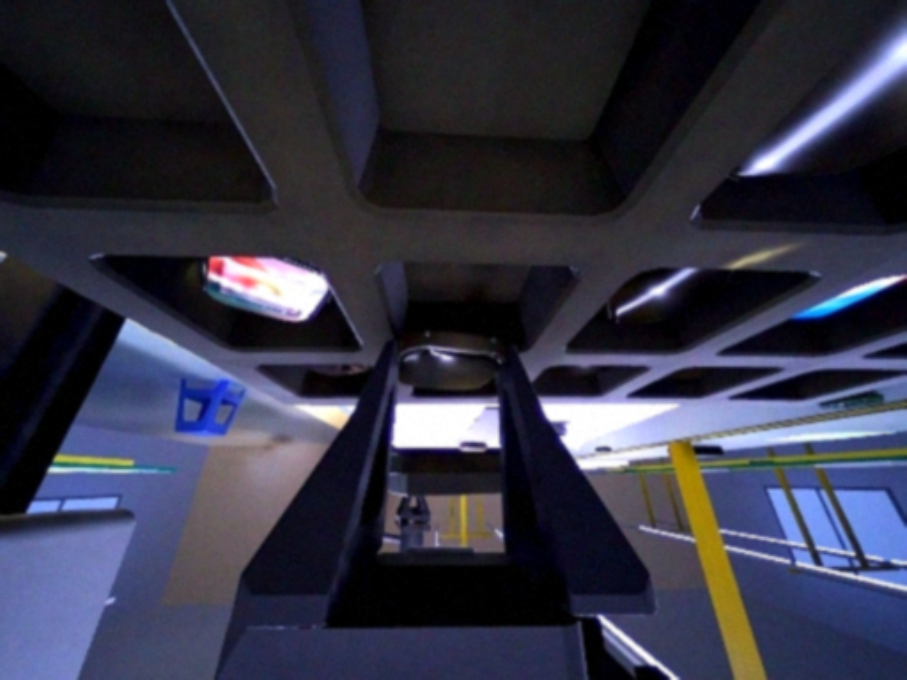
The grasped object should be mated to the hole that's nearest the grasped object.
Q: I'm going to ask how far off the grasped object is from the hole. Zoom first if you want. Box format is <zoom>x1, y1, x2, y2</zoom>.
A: <zoom>270, 110, 660, 500</zoom>
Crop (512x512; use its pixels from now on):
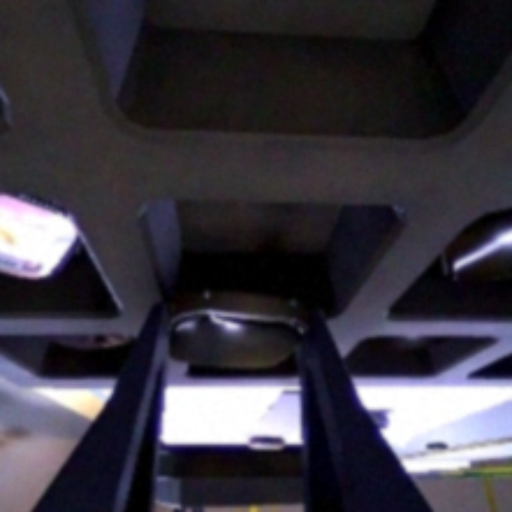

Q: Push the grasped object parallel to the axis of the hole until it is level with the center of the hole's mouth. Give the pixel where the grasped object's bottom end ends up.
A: [233, 306]

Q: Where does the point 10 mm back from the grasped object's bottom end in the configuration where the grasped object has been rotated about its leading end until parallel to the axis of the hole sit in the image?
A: [233, 342]

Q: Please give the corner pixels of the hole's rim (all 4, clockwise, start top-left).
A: [134, 199], [419, 207], [337, 320], [168, 318]

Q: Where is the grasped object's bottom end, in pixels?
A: [233, 313]

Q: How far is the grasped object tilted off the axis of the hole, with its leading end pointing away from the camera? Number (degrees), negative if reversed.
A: -0.9

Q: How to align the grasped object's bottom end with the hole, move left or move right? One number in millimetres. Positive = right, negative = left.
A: 10

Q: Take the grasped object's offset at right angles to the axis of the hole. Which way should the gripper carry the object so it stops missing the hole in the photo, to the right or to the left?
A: It should carry it to the right.

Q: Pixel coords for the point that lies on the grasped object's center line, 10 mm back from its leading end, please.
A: [232, 342]

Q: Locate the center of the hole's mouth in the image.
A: [263, 276]

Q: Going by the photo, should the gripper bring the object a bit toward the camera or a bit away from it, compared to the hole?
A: A bit toward the camera, 20 mm.

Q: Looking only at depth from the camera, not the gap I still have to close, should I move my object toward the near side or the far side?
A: Toward the near side.

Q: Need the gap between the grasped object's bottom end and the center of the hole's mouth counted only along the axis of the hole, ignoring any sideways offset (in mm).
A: 3 mm
